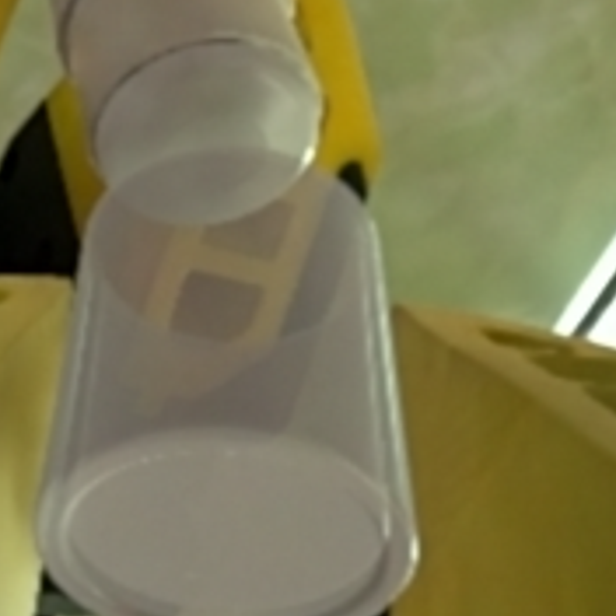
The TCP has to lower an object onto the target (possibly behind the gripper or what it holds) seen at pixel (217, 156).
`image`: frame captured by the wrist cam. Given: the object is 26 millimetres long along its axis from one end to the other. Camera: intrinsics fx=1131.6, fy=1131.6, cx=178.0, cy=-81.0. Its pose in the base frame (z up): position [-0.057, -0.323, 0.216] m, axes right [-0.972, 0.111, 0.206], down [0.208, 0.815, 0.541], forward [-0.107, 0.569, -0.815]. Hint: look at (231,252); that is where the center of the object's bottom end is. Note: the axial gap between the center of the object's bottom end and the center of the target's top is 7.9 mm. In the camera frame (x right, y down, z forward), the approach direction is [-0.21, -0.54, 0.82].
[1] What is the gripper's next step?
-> Tilt the object's rear end 14.5° to the right and 5.7° further from the camera, pivoting on its leading end. Move the object 1.4 mm to the right and 3.4 mm nearer to the camera. Then push it straight on.

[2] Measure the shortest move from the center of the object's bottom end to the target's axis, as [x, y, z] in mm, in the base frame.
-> [-0.9, -3.5, 0.0]

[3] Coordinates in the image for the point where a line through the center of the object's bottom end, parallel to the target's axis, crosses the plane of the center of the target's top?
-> (210,185)

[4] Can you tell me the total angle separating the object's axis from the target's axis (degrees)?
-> 15.6°
